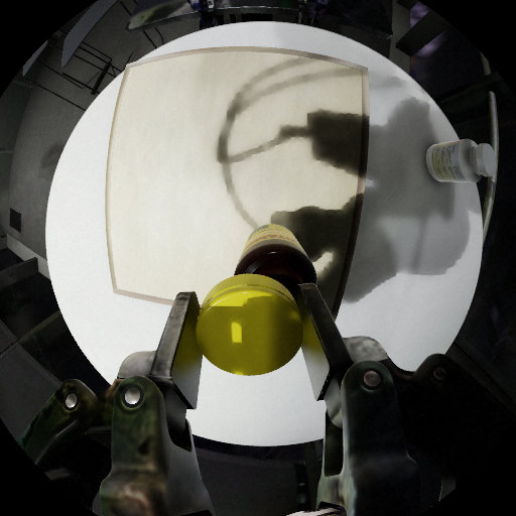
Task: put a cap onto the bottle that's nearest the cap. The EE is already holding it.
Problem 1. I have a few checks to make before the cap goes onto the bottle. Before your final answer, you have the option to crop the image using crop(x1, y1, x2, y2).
crop(150, 200, 370, 420)
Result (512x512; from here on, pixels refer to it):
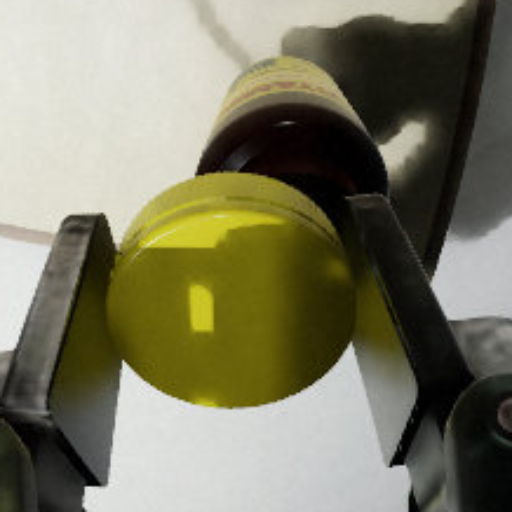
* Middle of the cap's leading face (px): (230, 277)
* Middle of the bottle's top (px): (295, 241)
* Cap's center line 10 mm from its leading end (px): (232, 310)
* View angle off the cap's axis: 33 deg
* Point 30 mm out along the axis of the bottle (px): (303, 331)
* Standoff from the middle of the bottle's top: 0.0195 m
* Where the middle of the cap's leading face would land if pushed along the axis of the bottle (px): (237, 226)
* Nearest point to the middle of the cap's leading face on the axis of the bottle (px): (300, 294)

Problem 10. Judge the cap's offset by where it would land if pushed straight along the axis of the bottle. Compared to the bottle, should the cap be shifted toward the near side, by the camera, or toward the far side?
Toward the far side, 3.6 mm.

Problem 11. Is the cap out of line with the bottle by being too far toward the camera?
Yes

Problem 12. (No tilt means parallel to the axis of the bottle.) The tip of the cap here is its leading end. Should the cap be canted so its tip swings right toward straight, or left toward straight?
Right

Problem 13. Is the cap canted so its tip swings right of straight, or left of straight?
Left

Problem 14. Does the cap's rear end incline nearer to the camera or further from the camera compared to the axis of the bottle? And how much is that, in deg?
1 deg nearer
